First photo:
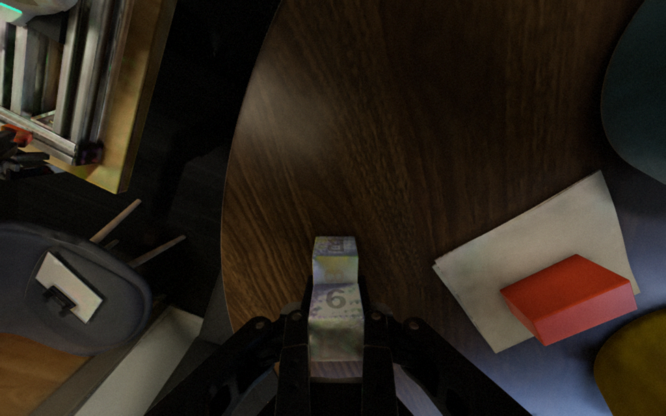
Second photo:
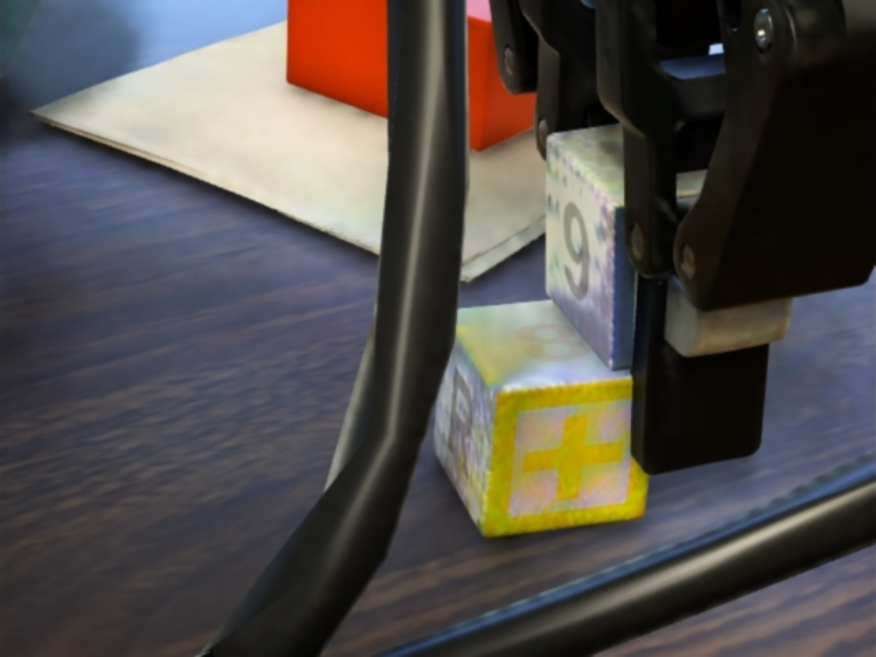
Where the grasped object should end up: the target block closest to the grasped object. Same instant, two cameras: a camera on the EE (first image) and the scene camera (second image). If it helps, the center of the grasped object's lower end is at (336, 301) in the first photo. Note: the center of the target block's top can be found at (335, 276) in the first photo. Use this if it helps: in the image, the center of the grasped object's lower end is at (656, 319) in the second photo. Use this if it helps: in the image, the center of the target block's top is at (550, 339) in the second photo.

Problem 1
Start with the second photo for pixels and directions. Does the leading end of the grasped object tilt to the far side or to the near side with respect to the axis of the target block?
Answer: far side

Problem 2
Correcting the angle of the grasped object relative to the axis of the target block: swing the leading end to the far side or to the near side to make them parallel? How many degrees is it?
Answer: 2° to the near side

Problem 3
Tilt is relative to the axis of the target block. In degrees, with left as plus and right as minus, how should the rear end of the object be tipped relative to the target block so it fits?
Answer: -4°

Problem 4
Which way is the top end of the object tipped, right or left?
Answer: It's tipped left.

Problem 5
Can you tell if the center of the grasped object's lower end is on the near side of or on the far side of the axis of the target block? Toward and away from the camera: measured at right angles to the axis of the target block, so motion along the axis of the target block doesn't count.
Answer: far side

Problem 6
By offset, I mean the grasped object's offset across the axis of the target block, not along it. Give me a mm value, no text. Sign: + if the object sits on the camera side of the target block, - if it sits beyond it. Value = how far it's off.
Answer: -8

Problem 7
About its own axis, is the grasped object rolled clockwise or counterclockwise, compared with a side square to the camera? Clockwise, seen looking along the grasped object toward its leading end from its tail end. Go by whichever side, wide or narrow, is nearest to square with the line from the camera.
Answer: counterclockwise
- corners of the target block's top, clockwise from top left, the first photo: (311, 256), (358, 256), (357, 294), (313, 294)
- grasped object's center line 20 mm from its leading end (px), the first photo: (336, 325)
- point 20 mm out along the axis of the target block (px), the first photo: (335, 299)
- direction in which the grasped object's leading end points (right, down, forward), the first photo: [0.01, -0.27, 0.96]
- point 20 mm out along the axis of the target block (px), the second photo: (560, 231)
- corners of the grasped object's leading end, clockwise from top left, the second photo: (544, 294), (701, 267), (774, 345), (607, 376)
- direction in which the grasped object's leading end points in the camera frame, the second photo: [0.01, 0.87, 0.49]
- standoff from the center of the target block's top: 2 mm
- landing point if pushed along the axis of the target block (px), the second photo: (655, 327)
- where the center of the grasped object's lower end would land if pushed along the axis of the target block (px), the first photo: (336, 300)

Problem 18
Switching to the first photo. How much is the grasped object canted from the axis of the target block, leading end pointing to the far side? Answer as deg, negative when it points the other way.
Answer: 4

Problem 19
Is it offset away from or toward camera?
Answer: Away

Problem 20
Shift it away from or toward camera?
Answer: Toward
